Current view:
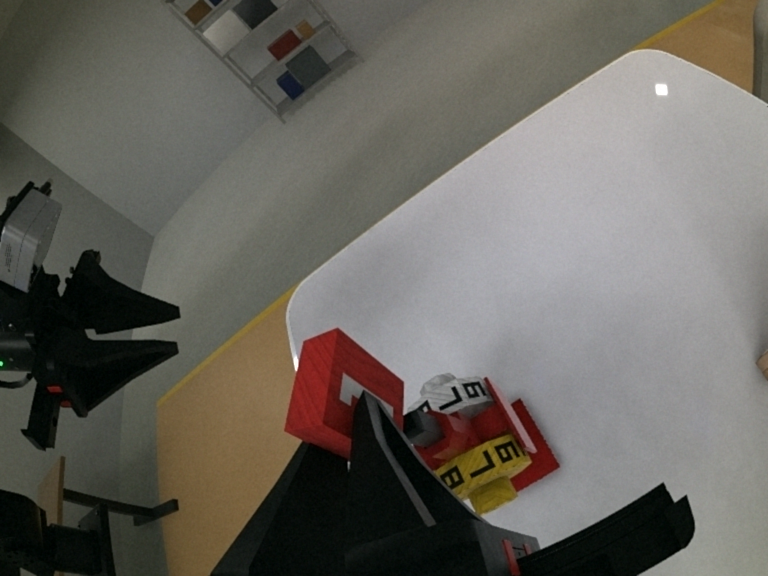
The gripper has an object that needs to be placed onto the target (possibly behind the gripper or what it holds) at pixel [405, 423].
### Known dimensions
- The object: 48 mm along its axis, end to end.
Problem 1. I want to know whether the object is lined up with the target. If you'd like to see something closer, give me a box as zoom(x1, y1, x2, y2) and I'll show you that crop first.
zoom(310, 370, 460, 520)
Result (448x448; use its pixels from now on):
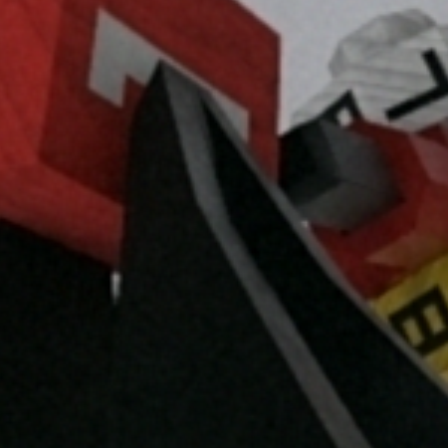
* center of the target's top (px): x=285, y=160
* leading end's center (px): x=225, y=163
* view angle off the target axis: 30 deg
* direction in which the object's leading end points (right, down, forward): [0.56, 0.60, 0.57]
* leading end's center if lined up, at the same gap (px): x=264, y=153
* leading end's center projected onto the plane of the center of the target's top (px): x=247, y=170
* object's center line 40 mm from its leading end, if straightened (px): x=54, y=106
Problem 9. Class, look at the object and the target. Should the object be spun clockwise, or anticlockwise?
anticlockwise
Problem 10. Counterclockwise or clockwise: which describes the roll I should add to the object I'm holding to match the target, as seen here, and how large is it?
Counterclockwise, 14°.
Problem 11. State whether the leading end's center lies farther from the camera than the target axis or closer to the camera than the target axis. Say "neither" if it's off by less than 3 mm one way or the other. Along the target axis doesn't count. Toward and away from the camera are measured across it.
farther
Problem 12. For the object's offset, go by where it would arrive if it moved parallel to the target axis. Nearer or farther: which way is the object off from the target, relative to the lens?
Farther
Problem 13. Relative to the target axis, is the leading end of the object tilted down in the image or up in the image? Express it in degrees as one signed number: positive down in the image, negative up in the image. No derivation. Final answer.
+9
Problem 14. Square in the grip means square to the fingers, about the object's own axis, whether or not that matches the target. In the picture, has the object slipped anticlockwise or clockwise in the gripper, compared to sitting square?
clockwise
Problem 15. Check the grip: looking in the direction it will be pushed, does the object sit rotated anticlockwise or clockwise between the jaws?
It sits rotated clockwise between the jaws.
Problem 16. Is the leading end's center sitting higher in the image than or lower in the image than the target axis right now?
lower
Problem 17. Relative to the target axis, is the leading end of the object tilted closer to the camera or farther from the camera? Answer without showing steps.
closer
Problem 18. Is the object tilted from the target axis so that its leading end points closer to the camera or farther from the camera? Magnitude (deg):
closer, 7 deg
